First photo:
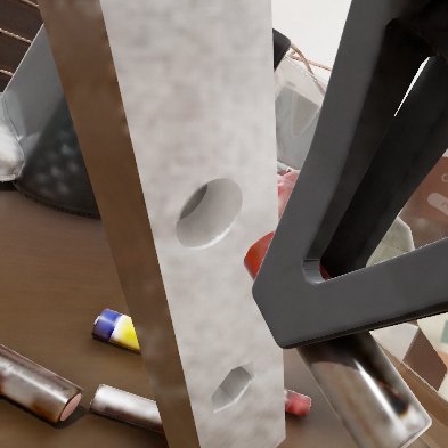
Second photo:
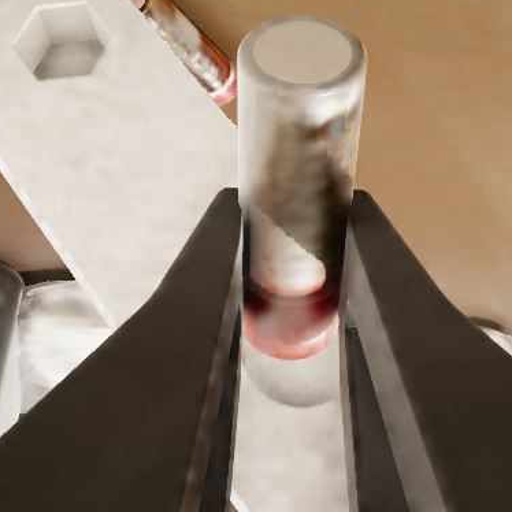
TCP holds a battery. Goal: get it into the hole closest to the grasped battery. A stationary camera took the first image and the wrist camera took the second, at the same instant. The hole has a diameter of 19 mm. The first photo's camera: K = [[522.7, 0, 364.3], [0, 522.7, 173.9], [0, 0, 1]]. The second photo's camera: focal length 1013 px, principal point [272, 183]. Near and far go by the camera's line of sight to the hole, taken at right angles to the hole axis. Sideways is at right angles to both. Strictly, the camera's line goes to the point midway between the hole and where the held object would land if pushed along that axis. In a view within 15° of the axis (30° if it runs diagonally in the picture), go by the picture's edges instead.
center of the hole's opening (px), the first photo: [211, 214]
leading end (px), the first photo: [268, 243]
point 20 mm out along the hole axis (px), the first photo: [268, 255]
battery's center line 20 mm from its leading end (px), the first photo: [315, 314]
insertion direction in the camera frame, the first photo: [-0.77, -0.42, 0.48]
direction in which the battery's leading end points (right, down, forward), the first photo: [-0.58, -0.68, 0.45]
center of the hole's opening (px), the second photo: [301, 347]
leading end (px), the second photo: [288, 325]
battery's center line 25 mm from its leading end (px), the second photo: [294, 208]
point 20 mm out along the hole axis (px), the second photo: [303, 309]
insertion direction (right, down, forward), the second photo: [0.01, 0.42, 0.91]
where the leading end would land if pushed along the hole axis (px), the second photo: [288, 357]
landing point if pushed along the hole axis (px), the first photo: [219, 209]
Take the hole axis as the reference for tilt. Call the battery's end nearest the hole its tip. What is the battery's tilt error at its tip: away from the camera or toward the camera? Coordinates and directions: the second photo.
The tip is off by 19.0° toward the camera.
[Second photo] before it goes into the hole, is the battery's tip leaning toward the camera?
yes
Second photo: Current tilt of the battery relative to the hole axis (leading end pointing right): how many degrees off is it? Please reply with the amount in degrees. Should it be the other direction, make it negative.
-0.9
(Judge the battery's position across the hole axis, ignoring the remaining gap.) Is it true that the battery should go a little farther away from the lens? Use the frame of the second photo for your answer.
Yes
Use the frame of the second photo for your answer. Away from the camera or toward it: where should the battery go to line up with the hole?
Away from it
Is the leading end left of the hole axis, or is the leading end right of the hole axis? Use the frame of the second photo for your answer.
left
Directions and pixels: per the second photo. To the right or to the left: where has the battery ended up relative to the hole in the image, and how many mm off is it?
To the left, 2.0 mm
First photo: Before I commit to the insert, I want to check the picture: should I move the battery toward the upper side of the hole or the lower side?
Move it toward the lower side in the picture.
